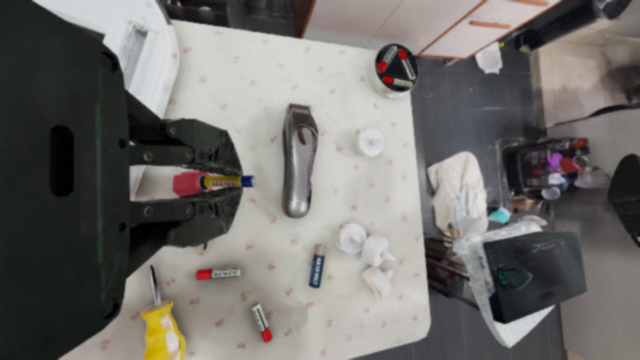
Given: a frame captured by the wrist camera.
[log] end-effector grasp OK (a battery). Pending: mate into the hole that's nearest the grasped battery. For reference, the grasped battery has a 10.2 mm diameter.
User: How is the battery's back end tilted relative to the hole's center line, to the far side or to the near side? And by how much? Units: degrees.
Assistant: Near side, 1.7°
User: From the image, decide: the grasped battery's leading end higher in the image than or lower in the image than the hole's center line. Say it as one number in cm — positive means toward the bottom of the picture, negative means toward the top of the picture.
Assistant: -0.06
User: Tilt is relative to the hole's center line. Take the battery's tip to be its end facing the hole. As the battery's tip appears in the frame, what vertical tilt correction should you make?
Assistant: Tip tilted down
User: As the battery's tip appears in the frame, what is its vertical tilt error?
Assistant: Tip tilted up
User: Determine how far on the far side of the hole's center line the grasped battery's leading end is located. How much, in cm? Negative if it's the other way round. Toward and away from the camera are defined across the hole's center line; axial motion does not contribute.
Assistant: -0.16
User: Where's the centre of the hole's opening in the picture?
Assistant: (204, 182)
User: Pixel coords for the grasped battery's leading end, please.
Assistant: (207, 181)
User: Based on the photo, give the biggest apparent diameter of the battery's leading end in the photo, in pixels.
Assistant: 12 px
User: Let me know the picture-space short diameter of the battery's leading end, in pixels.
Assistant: 8 px
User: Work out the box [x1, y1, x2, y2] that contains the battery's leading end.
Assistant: [203, 175, 211, 187]
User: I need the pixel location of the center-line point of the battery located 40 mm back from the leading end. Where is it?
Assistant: (249, 181)
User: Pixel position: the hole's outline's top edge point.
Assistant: (203, 175)
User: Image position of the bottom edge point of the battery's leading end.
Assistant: (207, 187)
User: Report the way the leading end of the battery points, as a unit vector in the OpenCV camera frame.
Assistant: [-0.98, 0.01, 0.18]
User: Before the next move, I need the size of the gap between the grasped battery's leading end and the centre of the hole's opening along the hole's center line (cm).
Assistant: 0.39 cm
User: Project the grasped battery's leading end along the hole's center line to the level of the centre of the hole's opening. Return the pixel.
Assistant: (203, 182)
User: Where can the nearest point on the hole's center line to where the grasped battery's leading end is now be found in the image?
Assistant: (208, 182)
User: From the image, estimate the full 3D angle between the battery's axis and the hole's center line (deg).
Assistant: 6.6°
